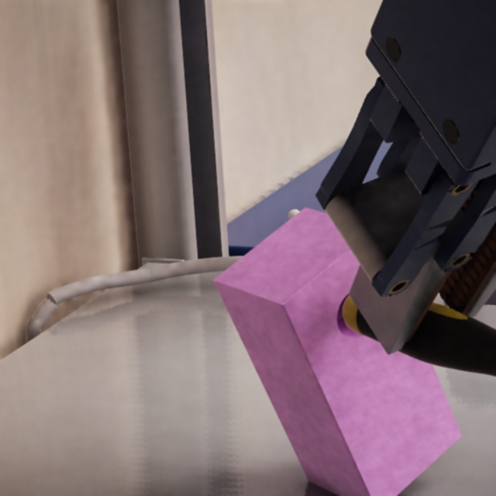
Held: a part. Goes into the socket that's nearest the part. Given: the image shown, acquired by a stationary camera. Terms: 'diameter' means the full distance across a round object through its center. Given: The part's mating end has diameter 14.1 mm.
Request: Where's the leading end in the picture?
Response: (353,307)
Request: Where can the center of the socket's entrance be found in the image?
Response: (356,314)
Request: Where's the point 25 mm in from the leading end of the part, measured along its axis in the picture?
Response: (409,326)
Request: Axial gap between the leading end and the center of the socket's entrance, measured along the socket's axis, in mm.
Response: 5.9 mm
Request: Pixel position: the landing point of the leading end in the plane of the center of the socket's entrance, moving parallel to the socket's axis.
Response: (341,303)
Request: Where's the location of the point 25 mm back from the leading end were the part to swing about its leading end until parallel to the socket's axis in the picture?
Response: (409,326)
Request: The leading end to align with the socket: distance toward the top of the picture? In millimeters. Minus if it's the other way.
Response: -1.5
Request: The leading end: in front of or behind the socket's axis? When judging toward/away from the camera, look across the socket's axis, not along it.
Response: in front
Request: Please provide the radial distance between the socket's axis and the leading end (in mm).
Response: 7.6
